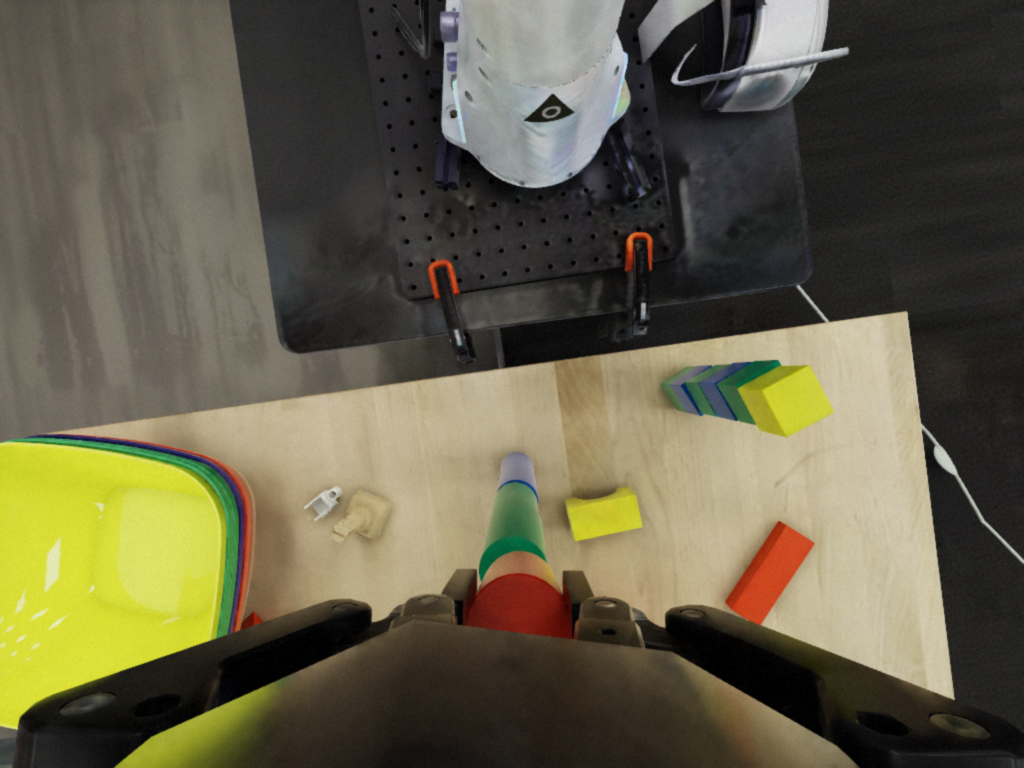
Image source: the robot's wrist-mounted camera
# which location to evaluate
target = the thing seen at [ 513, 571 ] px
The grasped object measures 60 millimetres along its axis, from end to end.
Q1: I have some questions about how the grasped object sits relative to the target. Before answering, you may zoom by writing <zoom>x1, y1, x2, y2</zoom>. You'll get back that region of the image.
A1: <zoom>370, 468, 670, 768</zoom>
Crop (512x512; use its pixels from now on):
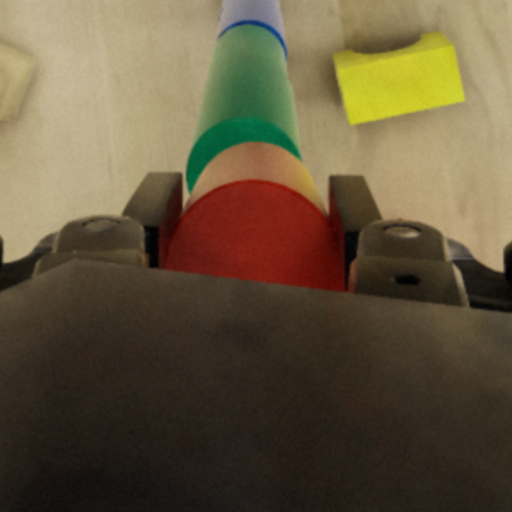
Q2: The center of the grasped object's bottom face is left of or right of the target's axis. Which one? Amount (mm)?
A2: 2.8 mm right
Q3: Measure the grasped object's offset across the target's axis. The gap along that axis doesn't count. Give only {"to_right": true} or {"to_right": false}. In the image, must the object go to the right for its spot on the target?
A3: {"to_right": false}
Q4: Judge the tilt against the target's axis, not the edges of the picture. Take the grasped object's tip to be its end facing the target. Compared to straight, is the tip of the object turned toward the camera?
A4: No
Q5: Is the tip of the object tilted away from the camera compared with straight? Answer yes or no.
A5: yes
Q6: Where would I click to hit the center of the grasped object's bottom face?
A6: (255,209)
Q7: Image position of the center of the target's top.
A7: (244,176)
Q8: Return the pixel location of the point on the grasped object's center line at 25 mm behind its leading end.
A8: (254,232)
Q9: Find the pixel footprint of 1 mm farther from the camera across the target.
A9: 4.0
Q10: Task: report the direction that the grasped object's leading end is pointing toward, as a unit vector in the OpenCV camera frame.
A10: [0.02, 0.23, 0.97]
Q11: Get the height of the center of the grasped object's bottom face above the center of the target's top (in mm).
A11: 16.6
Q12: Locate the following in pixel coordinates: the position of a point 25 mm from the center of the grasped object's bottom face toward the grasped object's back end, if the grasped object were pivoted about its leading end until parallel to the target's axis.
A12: (255,267)
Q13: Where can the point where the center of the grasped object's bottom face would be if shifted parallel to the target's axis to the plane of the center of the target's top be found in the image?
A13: (255,178)
